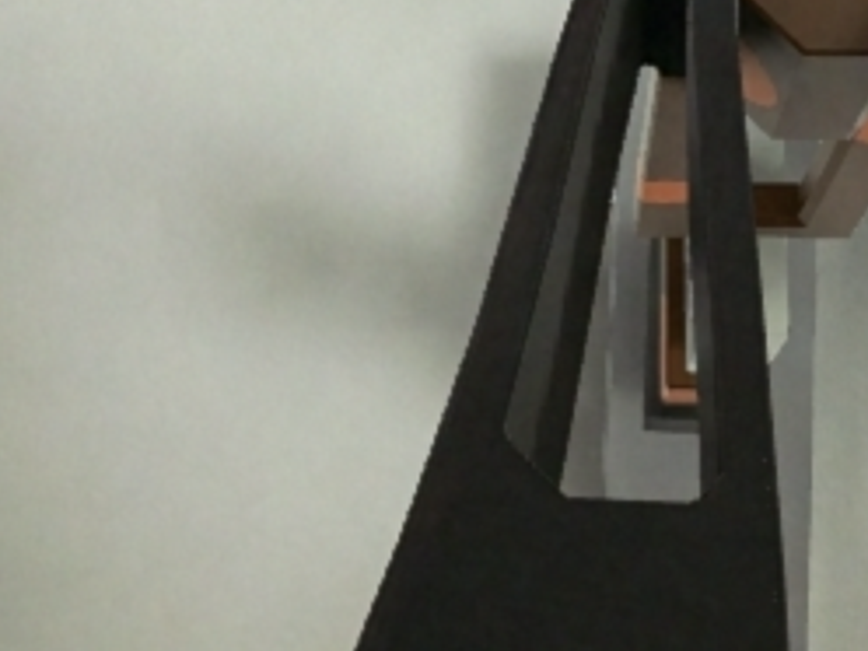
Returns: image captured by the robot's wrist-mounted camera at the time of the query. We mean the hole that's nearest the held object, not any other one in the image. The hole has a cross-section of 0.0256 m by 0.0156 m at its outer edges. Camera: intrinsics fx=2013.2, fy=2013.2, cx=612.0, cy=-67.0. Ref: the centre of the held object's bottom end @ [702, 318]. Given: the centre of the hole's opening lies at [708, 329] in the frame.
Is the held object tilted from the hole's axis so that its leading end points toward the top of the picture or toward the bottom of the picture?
Down
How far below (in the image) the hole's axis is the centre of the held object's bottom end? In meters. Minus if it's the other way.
-0.0016
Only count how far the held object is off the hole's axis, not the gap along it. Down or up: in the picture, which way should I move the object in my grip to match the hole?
down
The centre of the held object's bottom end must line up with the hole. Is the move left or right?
Right
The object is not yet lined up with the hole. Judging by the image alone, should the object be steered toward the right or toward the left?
Toward the right
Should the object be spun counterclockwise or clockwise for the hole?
Clockwise
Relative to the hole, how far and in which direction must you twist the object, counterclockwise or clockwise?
Twist it 2° clockwise.
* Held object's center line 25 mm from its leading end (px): [716, 282]
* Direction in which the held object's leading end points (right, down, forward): [-0.02, 0.34, 0.94]
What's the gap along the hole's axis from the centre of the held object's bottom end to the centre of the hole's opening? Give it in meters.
Can't tell exactly when looking along the axis: probably 0.0100 to 0.0370 m. A look from the side would help.
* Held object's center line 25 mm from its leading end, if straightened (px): [715, 323]
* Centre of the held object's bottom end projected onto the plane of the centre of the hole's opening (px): [696, 316]
